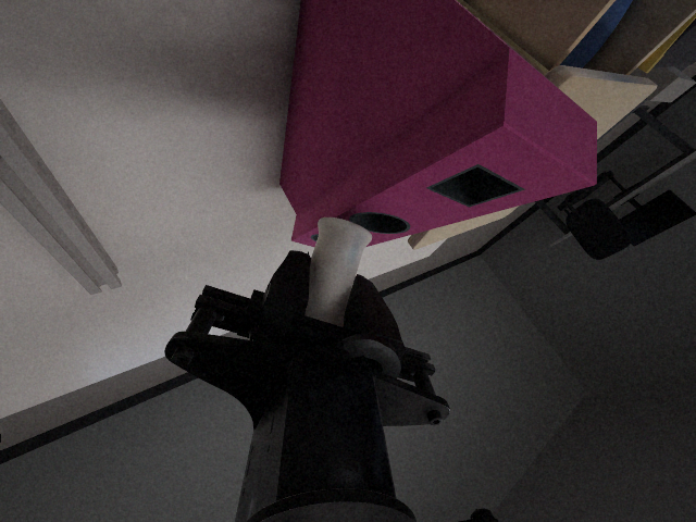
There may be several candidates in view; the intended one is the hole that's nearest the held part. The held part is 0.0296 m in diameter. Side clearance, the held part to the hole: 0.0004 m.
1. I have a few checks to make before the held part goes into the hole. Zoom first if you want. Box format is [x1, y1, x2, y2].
[240, 180, 430, 370]
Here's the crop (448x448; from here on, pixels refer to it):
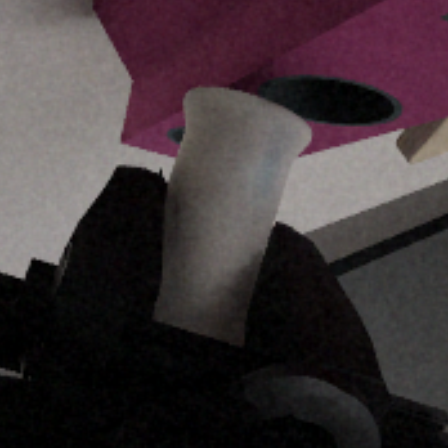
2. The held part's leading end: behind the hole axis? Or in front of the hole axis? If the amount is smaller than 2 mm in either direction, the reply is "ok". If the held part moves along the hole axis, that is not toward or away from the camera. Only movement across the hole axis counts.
in front
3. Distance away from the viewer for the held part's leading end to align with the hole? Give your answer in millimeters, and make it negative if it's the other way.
6.9
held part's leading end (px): [249, 114]
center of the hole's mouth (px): [329, 103]
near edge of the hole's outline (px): [336, 80]
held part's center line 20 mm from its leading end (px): [222, 198]
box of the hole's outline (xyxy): [265, 78, 394, 124]
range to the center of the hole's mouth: 16.6 cm
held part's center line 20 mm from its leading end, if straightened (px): [234, 201]
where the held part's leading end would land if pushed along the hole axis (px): [255, 81]
